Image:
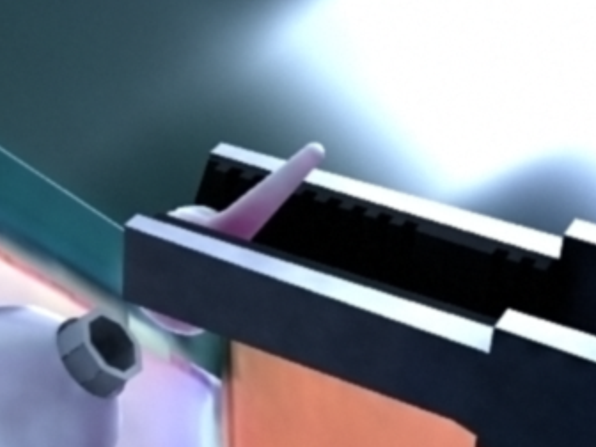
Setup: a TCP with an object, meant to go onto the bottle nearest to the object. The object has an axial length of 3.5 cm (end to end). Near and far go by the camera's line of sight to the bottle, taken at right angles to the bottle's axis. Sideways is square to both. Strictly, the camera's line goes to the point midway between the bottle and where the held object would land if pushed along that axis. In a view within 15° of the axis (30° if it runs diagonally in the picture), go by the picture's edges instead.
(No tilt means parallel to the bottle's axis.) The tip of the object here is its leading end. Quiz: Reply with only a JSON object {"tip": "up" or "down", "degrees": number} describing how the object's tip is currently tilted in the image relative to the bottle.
{"tip": "down", "degrees": 7}

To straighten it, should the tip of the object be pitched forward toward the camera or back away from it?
The tip should be pitched forward toward the camera.

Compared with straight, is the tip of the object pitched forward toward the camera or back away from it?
The tip is pitched back away from the camera.

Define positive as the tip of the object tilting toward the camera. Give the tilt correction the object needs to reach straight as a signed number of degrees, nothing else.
2

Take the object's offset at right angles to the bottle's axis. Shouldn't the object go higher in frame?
No

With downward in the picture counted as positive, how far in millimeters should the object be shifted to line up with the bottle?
+1.7 mm
